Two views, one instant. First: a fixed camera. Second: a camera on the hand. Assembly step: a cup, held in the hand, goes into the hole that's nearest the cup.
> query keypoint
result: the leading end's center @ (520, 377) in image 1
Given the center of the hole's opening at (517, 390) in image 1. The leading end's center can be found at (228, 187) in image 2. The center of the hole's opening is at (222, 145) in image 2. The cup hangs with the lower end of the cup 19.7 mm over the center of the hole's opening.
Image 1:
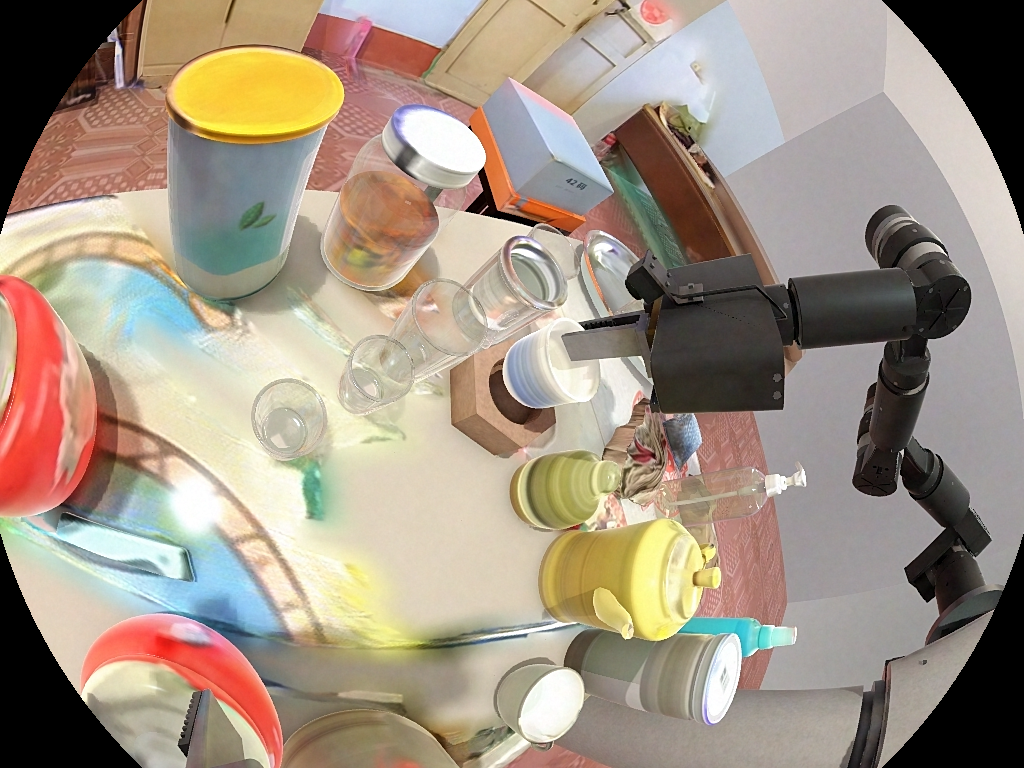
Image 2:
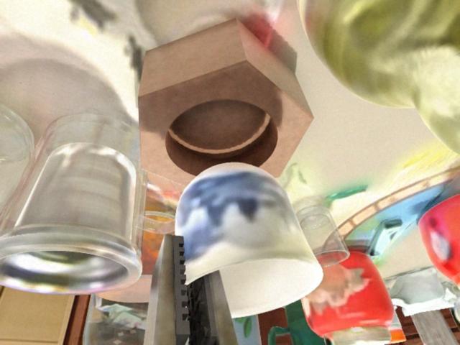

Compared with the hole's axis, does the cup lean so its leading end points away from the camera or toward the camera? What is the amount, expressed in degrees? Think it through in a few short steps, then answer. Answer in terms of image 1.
If it were straight, the cup would be seen about 46° from end-on
It's seen about 47° from end-on
Its rear end leans 47 - 46 = 1° away from the camera, so its leading end points toward the camera
Answer: toward, 1°
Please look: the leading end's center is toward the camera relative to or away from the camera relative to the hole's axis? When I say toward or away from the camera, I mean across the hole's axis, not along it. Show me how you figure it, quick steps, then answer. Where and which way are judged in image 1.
Image 1: leading end at (520, 377), hole at (517, 390)
Image 2: leading end at (228, 187), hole at (222, 145)
Let g be the gap along the axis, d the offset away from image 1's camera, and s the offset downward in image 1
s ≈ -8.5 mm
In image 1 it looks 6.5 mm out along the axis: 0.7 g + 0.72 d + 0.01 s = 6.5
In image 2 it looks 23.4 mm out along the axis: 0.72 g - 0.51 d - 0.46 s = 23.4
Solving: g = 19.9 mm, d = -10.2 mm
Answer: toward
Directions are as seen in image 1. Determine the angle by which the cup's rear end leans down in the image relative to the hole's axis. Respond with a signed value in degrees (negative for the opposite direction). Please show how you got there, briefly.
Leading end at (520, 377)
50 mm back along its center line: (568, 361)
If it were straight, that would be at (564, 355)
The difference has a component of 6.6 px down in the image
At about 1.37 px/mm, that's 6.6 / 1.37 = 4.8 mm
Its rear end leans asin(4.8 / 50) = 6° that way, so its leading end points up in the image
Answer: +6
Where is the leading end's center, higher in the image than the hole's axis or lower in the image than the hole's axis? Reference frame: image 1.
higher
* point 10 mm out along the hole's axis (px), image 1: (525, 386)
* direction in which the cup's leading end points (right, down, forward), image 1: [-0.67, 0.23, 0.70]
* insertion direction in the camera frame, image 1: [-0.62, 0.31, 0.72]
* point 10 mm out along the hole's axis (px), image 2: (224, 158)
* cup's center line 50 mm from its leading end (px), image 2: (245, 275)
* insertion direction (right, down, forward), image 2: [-0.10, -0.78, 0.62]
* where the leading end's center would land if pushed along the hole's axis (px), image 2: (224, 160)
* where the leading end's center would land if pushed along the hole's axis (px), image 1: (506, 385)
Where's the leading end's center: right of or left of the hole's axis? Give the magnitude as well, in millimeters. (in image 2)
right, 0.4 mm
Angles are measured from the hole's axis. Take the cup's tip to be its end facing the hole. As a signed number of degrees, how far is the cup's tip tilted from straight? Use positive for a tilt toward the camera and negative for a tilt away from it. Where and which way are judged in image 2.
-5°
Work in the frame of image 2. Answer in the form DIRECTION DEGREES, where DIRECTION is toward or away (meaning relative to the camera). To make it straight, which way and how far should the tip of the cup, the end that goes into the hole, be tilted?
toward 5
